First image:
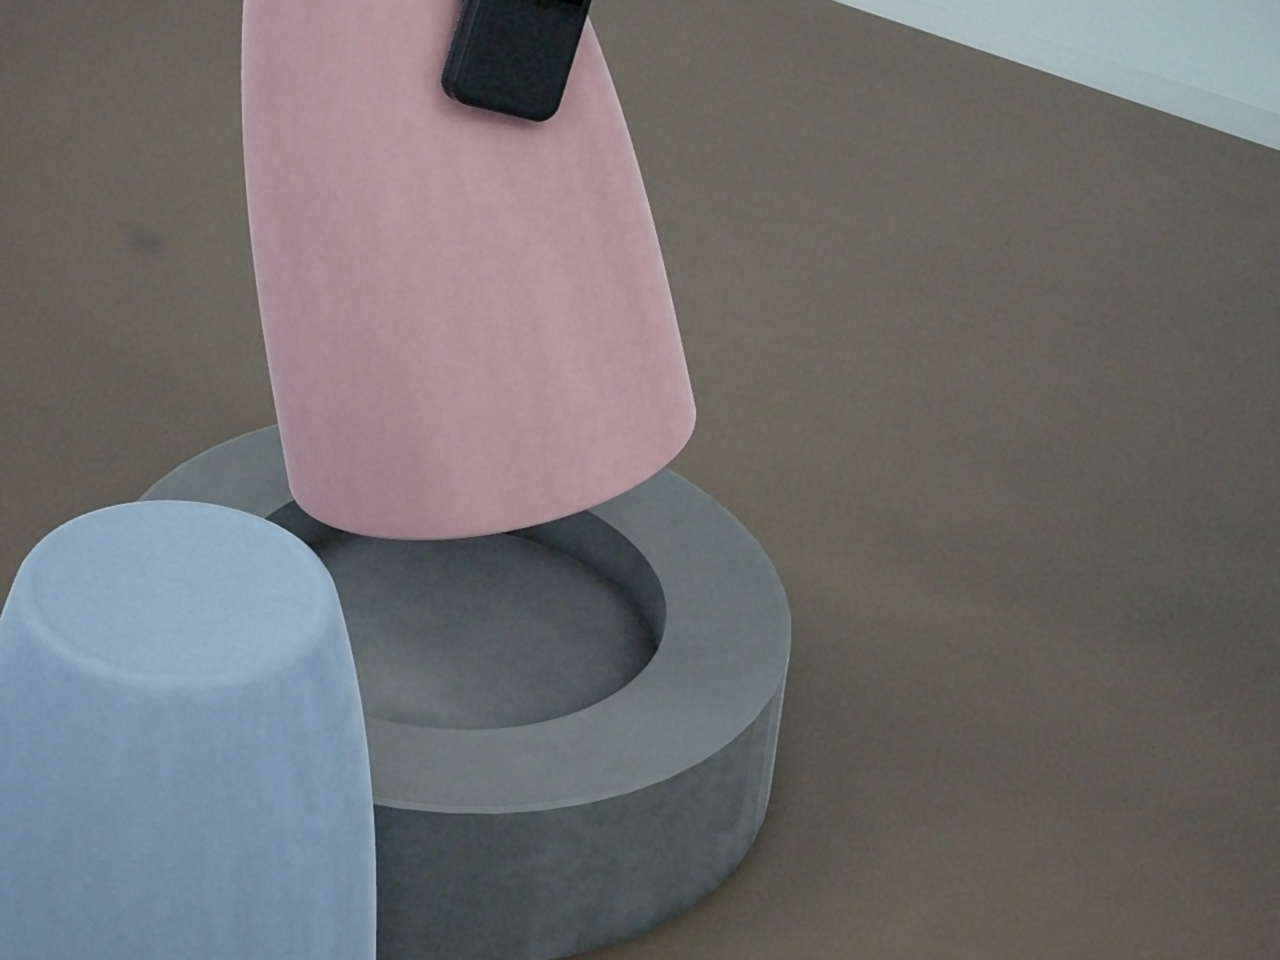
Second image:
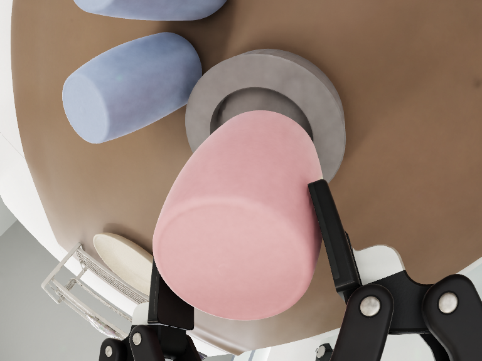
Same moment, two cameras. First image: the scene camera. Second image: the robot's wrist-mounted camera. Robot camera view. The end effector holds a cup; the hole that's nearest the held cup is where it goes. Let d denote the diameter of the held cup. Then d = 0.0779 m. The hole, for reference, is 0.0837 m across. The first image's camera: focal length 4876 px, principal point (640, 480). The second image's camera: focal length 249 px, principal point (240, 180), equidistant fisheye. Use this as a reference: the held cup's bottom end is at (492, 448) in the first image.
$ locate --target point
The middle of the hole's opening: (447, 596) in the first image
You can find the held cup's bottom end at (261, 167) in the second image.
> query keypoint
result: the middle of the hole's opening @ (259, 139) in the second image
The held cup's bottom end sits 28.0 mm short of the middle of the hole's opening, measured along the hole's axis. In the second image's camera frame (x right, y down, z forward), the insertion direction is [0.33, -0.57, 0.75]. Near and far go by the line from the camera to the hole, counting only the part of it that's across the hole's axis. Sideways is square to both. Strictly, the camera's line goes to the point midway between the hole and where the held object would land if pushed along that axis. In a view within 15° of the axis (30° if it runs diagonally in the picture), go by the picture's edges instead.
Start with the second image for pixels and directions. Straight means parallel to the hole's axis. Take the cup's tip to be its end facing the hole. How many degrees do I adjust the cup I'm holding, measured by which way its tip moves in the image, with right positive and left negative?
2°
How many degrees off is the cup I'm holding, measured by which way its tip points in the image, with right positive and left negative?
-2°
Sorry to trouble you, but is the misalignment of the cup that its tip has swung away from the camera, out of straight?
Yes
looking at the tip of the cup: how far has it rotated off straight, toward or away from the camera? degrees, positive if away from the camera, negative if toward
+18°
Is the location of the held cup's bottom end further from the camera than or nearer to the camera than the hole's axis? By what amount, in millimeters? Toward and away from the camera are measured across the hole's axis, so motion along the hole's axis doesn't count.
1.5 mm further
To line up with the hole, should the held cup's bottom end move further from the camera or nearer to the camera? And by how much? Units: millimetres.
1.5 mm nearer
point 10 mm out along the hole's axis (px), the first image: (451, 553)
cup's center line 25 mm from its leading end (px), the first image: (469, 327)
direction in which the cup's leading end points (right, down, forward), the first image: [0.16, 0.90, 0.41]
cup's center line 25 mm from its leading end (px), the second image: (257, 180)
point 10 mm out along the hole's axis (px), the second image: (255, 145)
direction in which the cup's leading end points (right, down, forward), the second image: [0.17, -0.36, 0.92]
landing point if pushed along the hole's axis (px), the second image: (270, 148)
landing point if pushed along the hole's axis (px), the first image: (481, 569)
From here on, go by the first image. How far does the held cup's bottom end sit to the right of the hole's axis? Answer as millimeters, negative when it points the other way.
+6.0
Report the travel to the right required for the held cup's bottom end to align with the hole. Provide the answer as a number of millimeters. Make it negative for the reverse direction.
-6.0
